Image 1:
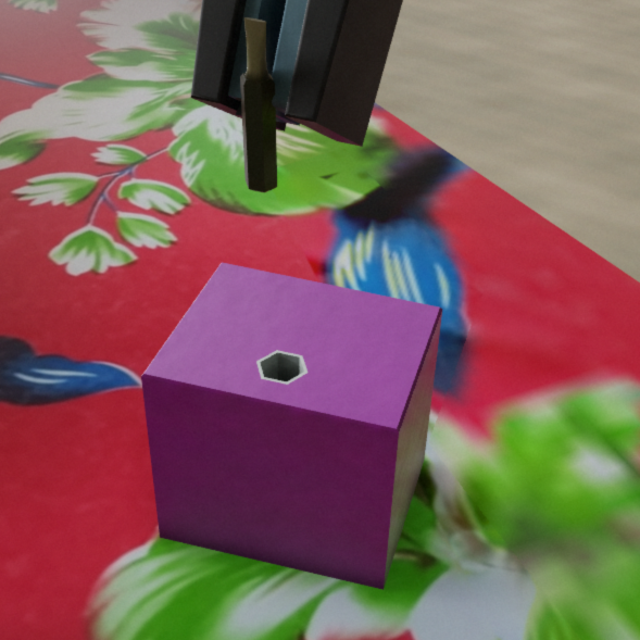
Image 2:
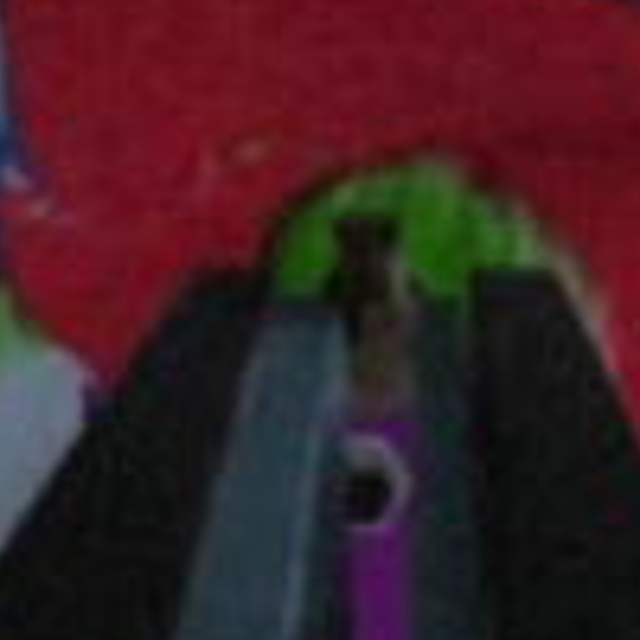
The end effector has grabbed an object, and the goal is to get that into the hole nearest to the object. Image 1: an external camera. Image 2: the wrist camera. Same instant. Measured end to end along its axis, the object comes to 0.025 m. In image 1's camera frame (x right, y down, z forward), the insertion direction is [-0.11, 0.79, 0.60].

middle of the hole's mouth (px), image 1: (282, 366)
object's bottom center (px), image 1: (261, 185)
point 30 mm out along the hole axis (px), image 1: (281, 210)
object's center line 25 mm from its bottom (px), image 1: (255, 19)
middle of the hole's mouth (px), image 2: (354, 483)
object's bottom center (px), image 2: (381, 386)
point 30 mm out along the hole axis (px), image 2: (336, 416)
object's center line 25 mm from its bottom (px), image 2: (365, 217)
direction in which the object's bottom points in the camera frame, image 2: [-0.04, 0.17, 0.98]
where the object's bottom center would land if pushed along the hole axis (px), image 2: (389, 471)
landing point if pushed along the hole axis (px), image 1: (264, 367)

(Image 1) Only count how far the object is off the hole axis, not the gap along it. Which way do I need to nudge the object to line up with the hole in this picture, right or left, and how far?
Right, 2.8 mm

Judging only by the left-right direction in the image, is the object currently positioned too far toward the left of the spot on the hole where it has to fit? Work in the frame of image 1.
Yes

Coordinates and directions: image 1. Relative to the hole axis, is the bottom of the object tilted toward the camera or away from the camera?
away

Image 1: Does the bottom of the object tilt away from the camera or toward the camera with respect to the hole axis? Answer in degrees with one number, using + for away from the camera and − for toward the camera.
4

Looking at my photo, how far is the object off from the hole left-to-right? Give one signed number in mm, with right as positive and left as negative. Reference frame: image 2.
+2.7 mm
